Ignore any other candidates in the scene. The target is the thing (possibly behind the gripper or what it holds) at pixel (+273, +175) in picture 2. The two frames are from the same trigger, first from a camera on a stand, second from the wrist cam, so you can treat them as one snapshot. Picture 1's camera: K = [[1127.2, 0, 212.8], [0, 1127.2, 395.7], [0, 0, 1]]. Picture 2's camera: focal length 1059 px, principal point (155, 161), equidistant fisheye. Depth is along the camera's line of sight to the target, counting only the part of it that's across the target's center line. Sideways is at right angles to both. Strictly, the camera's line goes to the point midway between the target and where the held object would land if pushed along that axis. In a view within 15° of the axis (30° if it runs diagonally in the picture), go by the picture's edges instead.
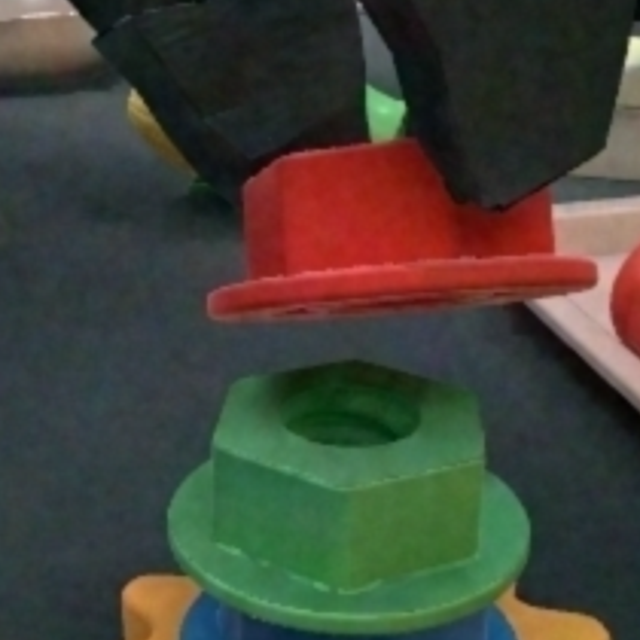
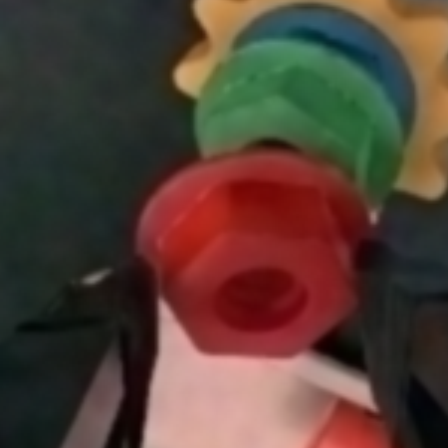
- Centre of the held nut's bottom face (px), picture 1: (398, 305)
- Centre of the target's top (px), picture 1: (349, 413)
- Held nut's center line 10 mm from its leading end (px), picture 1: (390, 194)
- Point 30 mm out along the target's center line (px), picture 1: (360, 79)
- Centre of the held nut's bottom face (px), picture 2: (254, 238)
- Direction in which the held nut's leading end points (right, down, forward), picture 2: [-0.01, -0.63, 0.78]
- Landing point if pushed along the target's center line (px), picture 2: (275, 202)
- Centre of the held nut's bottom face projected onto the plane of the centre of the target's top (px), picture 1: (393, 402)
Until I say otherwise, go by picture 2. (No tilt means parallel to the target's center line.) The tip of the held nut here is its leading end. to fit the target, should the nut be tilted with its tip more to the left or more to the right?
right
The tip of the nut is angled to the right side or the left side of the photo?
It is angled to the left side.
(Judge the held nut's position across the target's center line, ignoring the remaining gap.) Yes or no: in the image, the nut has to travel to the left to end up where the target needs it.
Yes
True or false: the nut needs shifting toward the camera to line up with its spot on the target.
True
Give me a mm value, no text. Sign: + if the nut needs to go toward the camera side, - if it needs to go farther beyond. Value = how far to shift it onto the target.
4.3
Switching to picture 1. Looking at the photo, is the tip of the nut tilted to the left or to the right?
To the right.
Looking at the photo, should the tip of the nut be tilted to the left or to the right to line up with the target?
To the left.
